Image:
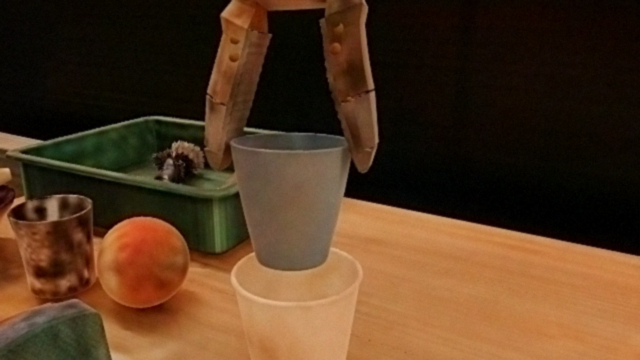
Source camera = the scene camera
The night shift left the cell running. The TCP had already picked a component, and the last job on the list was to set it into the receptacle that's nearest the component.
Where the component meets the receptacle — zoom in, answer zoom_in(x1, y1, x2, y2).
zoom_in(170, 110, 420, 360)
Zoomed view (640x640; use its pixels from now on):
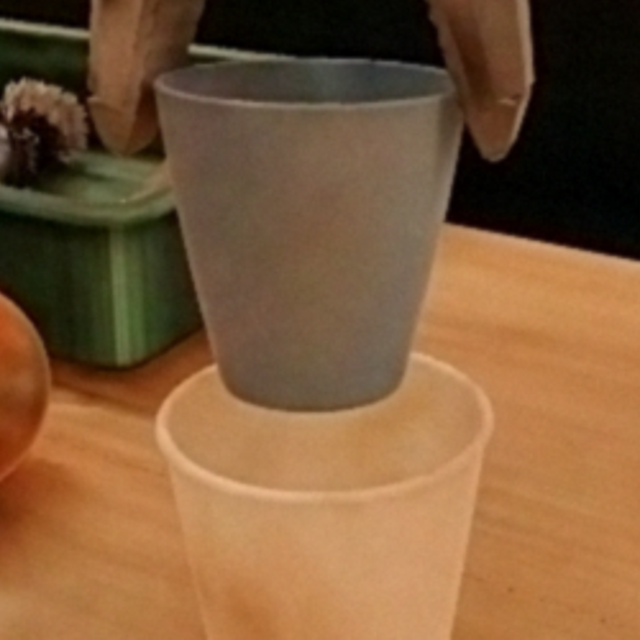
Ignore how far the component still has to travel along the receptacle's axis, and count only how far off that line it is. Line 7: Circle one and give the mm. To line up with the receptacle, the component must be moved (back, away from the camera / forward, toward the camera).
Forward, toward the camera, 7.2 mm
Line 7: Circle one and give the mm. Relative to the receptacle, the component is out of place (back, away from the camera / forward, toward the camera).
Back, away from the camera, 7.2 mm
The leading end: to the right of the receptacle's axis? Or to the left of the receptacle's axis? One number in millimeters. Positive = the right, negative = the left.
-3.5
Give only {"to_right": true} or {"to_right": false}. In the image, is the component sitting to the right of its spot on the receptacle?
{"to_right": false}
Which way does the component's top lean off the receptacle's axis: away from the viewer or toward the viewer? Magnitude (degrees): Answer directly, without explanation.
Away, 6°
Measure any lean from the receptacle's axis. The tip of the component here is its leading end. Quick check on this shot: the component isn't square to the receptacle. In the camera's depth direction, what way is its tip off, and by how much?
Toward the camera, 6°
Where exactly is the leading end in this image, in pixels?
[312, 383]
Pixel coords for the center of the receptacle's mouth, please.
[325, 410]
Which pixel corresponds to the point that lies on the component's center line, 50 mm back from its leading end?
[312, 202]
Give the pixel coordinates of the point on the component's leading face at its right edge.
[401, 382]
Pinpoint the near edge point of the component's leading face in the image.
[312, 416]
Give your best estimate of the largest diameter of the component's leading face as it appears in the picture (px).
178 px
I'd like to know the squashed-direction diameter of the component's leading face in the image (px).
63 px
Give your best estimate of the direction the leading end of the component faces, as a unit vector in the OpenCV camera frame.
[-0.01, 0.98, 0.21]
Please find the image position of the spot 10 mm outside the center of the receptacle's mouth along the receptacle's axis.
[325, 376]
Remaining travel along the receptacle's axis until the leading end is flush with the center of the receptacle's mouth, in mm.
4.6 mm
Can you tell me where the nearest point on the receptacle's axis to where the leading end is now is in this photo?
[325, 395]
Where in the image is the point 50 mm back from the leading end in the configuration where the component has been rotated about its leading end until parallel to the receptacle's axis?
[310, 207]
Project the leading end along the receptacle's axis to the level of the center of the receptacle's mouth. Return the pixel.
[312, 398]
